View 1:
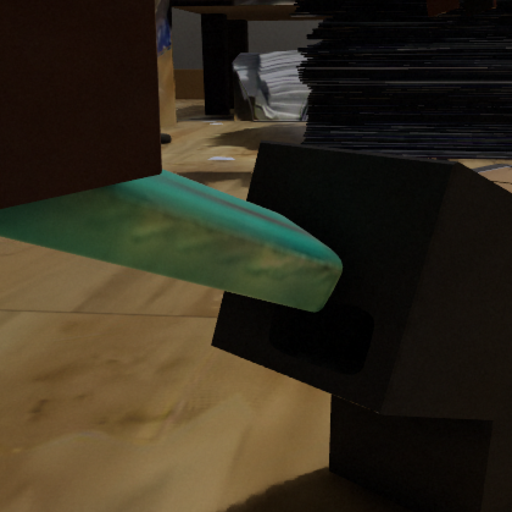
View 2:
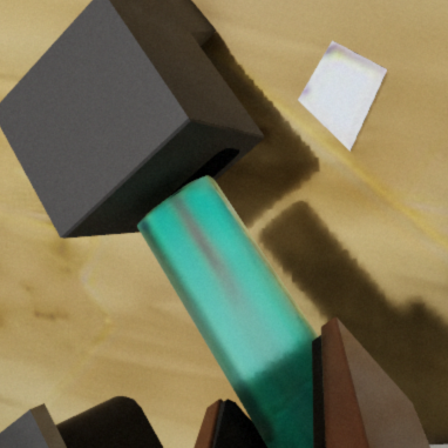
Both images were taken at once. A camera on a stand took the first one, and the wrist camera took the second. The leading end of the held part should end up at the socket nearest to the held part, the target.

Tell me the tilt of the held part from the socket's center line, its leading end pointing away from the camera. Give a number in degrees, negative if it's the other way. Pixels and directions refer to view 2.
+1
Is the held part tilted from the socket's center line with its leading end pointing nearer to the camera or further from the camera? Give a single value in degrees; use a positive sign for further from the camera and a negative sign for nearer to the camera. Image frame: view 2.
+1
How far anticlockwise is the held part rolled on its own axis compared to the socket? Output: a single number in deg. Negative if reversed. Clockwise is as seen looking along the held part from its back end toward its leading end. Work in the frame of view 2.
-17
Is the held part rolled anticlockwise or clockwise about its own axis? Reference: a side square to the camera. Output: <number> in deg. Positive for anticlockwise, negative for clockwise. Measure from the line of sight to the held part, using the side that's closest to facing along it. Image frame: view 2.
+10
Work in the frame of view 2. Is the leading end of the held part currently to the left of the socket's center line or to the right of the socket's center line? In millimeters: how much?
9.9 mm left
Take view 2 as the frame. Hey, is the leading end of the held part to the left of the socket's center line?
Yes
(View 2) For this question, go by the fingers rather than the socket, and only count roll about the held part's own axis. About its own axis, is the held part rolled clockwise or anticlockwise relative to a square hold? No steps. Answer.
Clockwise
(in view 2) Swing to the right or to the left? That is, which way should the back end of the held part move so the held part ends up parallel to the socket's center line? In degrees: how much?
0 degrees
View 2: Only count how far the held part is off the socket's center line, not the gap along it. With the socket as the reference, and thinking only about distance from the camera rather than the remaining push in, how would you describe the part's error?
Closer to the camera than the target
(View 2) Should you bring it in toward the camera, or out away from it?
Out away from it
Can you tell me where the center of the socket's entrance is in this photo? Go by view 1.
[318, 330]
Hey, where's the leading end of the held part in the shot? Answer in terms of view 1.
[297, 262]
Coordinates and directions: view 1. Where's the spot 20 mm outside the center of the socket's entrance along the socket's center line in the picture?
[237, 316]
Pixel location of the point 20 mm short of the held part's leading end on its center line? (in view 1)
[215, 236]
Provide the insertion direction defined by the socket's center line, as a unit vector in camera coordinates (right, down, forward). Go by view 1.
[0.67, 0.03, 0.74]
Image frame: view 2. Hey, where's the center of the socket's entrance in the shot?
[203, 175]
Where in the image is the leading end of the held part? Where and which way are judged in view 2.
[173, 198]
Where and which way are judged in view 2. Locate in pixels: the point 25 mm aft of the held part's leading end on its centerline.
[225, 280]
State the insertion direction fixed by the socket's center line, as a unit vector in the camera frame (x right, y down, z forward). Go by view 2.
[-0.54, -0.78, 0.32]
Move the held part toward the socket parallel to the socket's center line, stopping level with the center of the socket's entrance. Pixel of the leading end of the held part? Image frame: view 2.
[167, 188]
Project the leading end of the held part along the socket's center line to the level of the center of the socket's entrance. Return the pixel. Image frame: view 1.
[309, 265]
